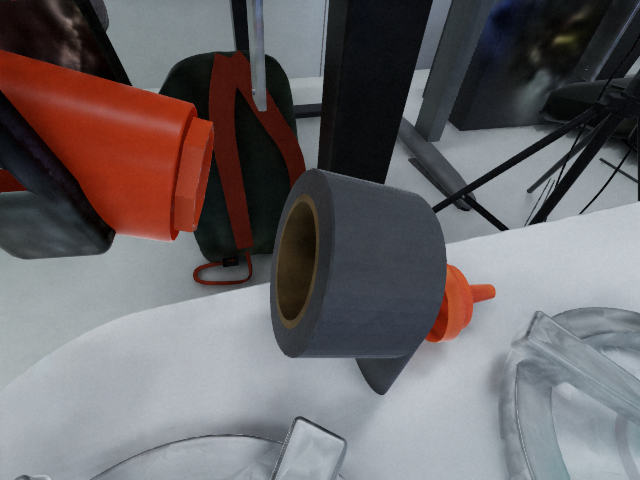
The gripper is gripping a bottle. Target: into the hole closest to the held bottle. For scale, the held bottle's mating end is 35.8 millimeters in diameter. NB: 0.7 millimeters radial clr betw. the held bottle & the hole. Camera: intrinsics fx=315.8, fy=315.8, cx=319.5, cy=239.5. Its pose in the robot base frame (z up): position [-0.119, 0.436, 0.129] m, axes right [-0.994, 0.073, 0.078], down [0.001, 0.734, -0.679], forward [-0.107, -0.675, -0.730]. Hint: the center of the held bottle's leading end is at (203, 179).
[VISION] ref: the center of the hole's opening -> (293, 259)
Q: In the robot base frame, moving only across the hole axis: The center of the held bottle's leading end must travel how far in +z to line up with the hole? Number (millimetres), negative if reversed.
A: -16.5

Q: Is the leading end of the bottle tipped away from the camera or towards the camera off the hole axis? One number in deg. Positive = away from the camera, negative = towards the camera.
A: -5

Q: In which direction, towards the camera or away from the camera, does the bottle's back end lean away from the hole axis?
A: Away

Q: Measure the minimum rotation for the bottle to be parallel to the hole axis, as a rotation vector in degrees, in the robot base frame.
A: [-1, -2, 5]

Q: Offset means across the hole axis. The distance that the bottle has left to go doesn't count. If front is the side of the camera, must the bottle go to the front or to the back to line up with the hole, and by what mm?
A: To the back, 5.2 mm.

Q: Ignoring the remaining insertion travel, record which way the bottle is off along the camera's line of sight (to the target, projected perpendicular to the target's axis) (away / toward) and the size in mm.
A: Toward, 5.2 mm

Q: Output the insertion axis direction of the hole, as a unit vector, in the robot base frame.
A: [-0.95, -0.08, -0.29]

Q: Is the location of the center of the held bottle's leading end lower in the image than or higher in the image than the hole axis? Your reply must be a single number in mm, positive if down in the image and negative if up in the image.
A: -18.7

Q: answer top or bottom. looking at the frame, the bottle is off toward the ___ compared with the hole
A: top

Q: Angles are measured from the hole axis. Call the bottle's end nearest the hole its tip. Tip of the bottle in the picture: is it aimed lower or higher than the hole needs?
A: lower

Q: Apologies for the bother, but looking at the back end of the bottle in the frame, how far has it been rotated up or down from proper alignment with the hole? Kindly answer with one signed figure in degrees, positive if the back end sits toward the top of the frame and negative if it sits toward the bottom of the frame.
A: +2°
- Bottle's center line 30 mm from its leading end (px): (70, 149)
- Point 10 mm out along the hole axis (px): (262, 256)
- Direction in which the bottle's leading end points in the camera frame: [0.94, 0.18, 0.29]
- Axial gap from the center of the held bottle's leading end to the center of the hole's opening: 29.5 mm
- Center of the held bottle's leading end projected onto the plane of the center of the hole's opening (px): (308, 200)
